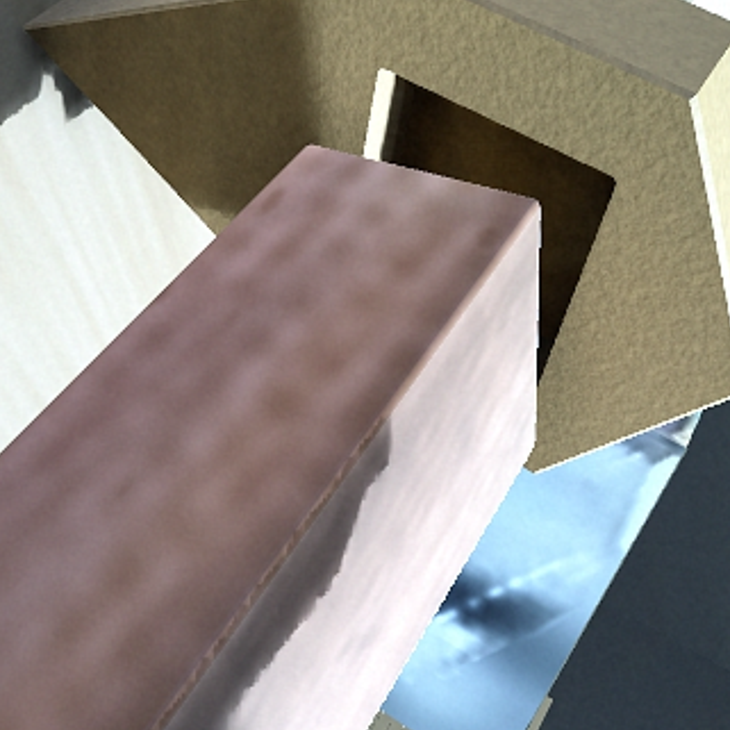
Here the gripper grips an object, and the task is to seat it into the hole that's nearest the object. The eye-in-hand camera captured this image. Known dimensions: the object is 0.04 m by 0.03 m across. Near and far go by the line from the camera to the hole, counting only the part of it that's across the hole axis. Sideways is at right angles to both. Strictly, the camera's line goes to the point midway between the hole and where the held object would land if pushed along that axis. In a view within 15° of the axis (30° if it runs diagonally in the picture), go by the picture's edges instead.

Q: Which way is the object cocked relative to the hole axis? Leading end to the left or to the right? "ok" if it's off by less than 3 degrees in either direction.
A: ok
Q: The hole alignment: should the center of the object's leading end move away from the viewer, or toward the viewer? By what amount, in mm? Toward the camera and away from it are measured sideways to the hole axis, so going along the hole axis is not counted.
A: toward, 4.6 mm
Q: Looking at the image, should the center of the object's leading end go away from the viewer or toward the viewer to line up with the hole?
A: toward
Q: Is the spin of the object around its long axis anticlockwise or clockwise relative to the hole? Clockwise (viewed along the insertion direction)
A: anticlockwise
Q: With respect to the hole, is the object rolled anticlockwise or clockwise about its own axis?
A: anticlockwise
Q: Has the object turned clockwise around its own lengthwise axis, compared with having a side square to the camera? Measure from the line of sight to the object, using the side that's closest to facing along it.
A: no
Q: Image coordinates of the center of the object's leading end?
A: [428, 299]
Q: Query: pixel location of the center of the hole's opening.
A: [460, 248]
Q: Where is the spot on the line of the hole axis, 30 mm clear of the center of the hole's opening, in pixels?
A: [338, 401]
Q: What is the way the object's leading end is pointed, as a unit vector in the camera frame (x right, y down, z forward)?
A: [0.47, -0.62, 0.63]
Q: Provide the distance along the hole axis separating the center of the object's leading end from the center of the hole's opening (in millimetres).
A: 5.9 mm
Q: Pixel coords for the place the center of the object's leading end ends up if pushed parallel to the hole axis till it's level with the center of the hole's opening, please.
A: [450, 272]
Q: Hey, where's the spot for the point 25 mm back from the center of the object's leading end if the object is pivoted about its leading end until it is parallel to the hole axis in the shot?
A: [325, 429]
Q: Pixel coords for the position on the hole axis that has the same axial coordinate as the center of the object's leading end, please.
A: [439, 275]
